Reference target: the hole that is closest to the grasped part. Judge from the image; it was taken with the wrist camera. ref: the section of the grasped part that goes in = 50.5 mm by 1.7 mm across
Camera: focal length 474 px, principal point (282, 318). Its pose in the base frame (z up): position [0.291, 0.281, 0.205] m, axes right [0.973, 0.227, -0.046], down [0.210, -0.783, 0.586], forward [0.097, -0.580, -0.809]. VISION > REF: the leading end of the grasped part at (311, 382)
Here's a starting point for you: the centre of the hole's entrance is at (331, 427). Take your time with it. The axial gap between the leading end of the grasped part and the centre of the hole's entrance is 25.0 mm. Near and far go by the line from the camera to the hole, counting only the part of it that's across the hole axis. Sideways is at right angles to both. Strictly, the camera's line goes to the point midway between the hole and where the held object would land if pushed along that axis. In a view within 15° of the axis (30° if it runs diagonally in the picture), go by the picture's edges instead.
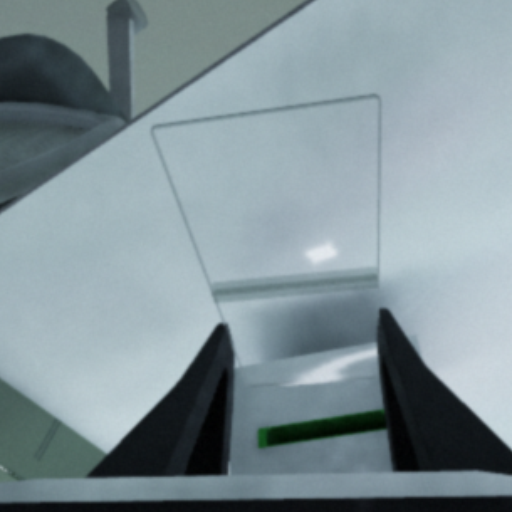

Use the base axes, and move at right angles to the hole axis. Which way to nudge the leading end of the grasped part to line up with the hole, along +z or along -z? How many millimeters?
9.9 mm +z

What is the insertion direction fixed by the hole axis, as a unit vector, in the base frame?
[0.43, -0.80, -0.41]

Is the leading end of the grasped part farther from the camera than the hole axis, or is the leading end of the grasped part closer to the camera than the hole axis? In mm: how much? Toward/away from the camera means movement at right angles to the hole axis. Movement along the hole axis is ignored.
10.7 mm farther

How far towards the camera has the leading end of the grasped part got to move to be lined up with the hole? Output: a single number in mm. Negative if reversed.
10.7

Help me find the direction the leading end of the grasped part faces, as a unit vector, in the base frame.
[0.35, -0.90, -0.24]

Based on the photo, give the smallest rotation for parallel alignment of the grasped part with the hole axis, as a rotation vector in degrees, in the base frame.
[10, 2, 6]

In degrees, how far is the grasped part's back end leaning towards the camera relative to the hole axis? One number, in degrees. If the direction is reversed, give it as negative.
-6

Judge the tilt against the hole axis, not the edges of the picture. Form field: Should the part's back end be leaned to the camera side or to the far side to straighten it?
The back end should be leaned 6° to the camera side.

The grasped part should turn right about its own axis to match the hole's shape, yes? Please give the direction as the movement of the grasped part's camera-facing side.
yes

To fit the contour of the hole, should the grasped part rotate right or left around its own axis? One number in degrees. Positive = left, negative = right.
-3

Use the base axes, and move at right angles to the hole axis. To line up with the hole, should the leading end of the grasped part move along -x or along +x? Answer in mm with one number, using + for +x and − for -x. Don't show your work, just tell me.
3.8

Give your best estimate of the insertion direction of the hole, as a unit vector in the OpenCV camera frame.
[0.26, 0.48, 0.84]

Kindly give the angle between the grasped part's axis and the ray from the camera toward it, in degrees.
33

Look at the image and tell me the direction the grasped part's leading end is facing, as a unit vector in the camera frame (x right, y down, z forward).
[0.15, 0.64, 0.76]

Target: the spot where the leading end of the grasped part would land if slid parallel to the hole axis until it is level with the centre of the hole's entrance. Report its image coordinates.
(323, 403)

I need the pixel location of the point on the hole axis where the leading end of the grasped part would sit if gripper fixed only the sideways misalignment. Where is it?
(319, 407)
